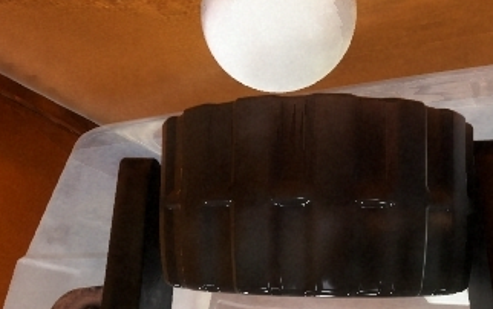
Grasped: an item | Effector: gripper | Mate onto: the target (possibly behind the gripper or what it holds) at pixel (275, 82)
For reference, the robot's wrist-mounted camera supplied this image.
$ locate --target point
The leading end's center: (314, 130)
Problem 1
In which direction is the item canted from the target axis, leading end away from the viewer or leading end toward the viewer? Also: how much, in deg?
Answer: 10 deg toward

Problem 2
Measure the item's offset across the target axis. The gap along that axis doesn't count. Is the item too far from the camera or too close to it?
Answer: Too close to the camera, by 9.1 mm.

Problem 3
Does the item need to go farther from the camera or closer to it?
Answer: Farther from the camera, by 9.1 mm.
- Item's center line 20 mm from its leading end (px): (313, 229)
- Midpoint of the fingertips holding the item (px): (310, 149)
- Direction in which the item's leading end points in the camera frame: [0.02, -0.99, 0.13]
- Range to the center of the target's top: 13.3 cm
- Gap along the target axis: 15.3 mm
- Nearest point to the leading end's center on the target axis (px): (273, 145)
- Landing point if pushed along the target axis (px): (315, 64)
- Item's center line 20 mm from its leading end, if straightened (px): (312, 226)
